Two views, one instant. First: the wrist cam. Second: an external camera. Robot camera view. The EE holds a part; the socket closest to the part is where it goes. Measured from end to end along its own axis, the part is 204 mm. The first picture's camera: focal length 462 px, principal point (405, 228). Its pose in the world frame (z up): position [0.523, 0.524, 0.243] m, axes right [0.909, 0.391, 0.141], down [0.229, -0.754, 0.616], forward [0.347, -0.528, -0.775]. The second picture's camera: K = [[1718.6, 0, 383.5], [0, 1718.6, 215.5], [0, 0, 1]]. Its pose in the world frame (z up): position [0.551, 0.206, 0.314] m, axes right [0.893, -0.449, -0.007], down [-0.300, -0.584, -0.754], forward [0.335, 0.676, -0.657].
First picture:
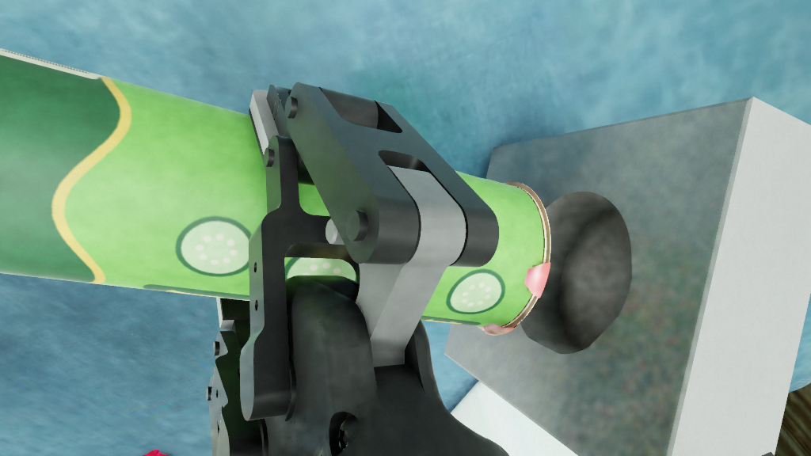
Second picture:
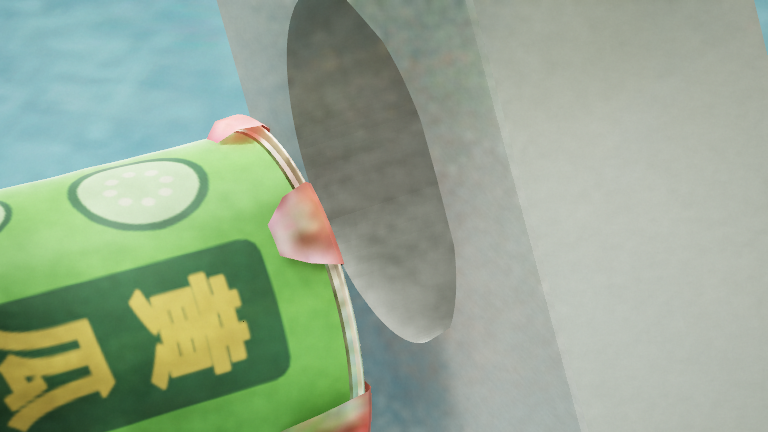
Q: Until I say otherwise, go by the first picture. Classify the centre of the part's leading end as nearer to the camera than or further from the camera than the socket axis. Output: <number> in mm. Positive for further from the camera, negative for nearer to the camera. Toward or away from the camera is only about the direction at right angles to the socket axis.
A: +19
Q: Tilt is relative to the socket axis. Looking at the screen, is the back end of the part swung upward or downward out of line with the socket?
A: downward
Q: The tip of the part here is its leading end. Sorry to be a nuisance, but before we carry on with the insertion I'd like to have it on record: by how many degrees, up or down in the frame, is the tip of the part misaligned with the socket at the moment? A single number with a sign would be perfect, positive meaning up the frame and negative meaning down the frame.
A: +3°
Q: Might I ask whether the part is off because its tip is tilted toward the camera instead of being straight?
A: No
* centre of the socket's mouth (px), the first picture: (563, 271)
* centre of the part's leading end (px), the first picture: (497, 258)
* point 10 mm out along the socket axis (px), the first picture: (545, 266)
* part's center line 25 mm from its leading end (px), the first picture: (450, 249)
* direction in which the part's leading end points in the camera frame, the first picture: [0.90, 0.18, 0.40]
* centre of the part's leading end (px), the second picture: (288, 300)
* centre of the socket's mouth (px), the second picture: (365, 169)
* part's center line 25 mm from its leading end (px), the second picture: (160, 337)
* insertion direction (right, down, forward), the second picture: [0.89, -0.30, 0.33]
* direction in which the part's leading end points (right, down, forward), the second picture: [0.89, -0.24, 0.39]
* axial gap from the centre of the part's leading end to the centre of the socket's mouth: 22 mm
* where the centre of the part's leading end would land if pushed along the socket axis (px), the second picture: (393, 263)
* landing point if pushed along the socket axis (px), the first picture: (537, 268)
